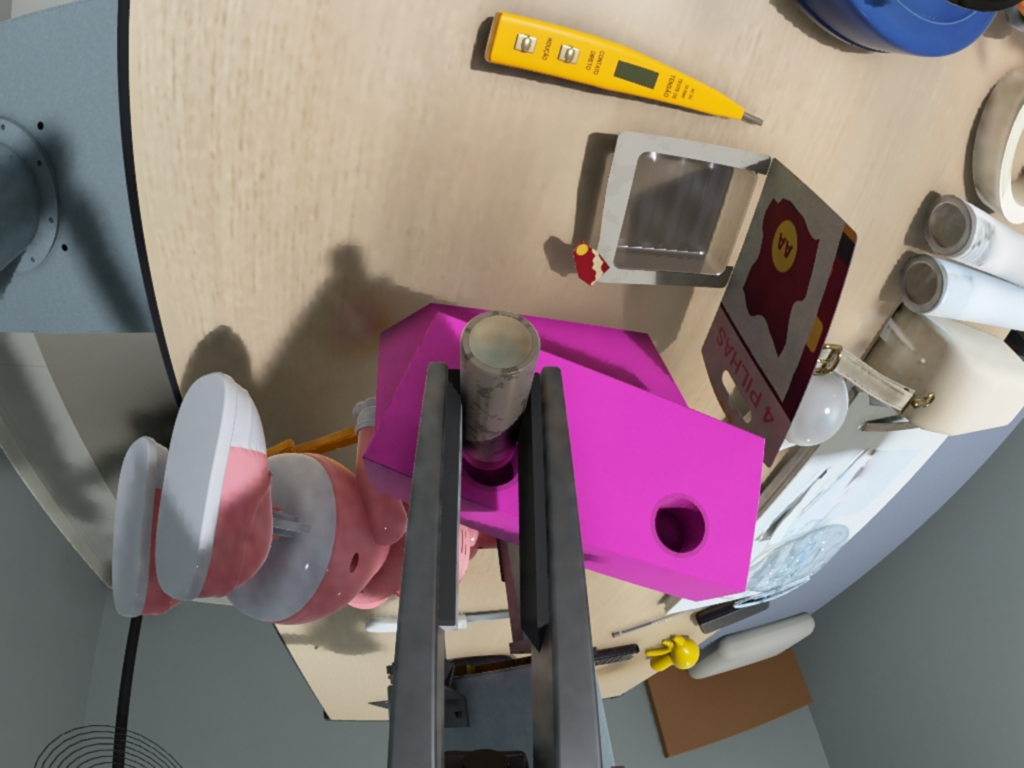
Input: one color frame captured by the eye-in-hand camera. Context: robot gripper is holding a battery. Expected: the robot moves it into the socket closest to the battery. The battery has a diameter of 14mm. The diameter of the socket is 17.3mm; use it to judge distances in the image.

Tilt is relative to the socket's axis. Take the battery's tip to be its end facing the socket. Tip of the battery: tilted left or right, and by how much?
Right by 4°
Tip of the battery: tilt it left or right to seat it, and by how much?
Left by 4°
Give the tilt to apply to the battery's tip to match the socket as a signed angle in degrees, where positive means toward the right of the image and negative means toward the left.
-4°
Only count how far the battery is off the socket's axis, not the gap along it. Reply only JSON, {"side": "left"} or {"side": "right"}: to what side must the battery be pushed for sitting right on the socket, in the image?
{"side": "right"}
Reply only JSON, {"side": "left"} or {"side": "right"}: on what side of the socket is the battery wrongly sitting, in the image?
{"side": "left"}
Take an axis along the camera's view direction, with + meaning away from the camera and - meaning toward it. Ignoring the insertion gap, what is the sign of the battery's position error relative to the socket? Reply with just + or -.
-
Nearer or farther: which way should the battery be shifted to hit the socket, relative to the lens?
Farther
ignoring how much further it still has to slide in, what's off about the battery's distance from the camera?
it's too close
